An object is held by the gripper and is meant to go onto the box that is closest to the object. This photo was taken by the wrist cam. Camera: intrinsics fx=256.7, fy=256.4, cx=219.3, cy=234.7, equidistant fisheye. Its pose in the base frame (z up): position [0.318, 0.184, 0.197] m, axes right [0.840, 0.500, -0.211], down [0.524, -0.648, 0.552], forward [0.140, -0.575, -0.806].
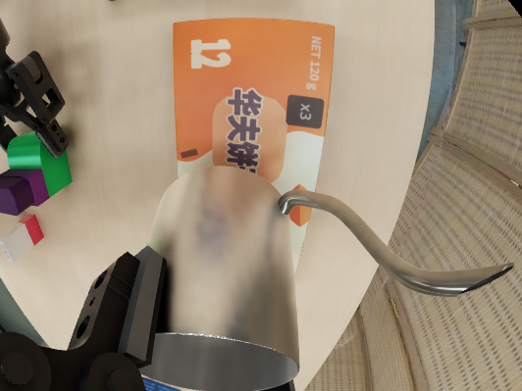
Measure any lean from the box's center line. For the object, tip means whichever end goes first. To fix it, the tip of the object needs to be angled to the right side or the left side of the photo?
It needs to be angled to the right side.

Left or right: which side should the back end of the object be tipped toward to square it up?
Left

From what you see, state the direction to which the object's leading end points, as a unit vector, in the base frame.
[-0.18, 0.05, -0.98]

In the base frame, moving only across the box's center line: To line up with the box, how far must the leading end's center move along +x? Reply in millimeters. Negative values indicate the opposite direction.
7.0

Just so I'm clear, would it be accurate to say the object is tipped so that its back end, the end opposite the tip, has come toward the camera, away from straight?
No

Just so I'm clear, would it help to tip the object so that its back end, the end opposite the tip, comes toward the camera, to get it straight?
Yes

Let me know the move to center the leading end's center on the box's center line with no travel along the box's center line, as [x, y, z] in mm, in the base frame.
[7.0, 3.4, 0.0]

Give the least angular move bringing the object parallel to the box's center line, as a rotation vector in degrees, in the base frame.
[-3, -10, 0]

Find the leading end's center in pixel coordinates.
(223, 223)

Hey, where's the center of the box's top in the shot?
(243, 204)

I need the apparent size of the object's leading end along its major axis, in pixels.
130 px

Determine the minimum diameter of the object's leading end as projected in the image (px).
101 px

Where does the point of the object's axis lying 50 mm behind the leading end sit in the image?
(214, 301)

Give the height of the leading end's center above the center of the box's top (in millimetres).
27.0 mm

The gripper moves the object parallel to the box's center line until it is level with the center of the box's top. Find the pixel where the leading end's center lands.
(231, 201)

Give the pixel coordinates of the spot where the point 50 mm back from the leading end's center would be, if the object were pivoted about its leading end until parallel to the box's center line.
(197, 289)
